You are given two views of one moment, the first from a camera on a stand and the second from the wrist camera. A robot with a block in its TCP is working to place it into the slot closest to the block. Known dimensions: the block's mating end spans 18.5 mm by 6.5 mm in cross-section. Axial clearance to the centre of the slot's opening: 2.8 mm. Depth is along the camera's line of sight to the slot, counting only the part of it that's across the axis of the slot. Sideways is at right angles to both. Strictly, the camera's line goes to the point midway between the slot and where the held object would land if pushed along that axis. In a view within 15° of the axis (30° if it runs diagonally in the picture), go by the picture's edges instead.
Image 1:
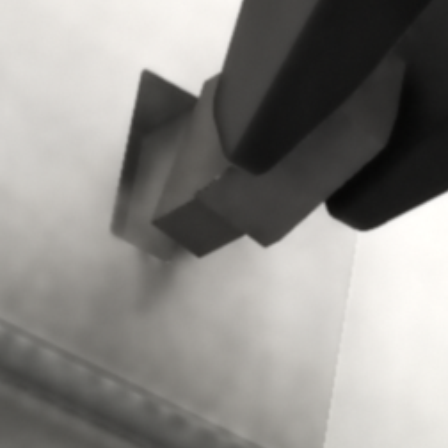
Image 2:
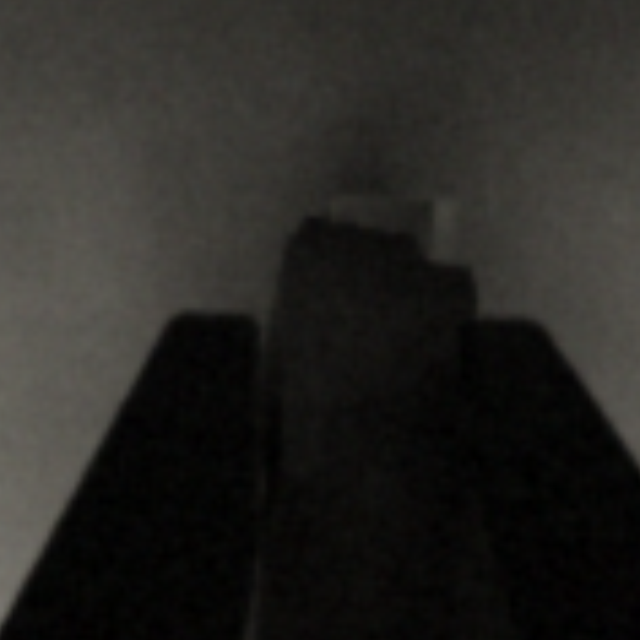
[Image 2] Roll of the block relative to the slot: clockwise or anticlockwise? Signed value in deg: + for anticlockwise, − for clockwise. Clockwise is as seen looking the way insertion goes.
-9
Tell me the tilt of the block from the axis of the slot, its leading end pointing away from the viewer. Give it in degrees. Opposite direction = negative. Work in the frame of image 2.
+1
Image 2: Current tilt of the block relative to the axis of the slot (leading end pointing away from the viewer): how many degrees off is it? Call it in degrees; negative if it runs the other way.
+1
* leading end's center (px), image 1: (202,168)
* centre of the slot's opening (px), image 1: (156,165)
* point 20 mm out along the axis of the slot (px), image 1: (279,94)
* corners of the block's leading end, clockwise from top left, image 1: (205,80), (253,116), (199,259), (150,222)
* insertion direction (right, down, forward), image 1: [-0.60, 0.30, 0.74]
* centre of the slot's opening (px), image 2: (384,356)
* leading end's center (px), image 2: (326,377)
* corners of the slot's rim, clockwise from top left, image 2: (329,195), (460,199), (435,505), (313,503)
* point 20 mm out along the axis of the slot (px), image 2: (420,507)
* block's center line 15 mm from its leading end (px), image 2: (341,487)
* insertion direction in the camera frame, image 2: [-0.03, -0.30, 0.95]
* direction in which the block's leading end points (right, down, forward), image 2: [-0.03, -0.28, 0.96]
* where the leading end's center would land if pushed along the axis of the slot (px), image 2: (323,359)
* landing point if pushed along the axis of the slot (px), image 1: (185,178)
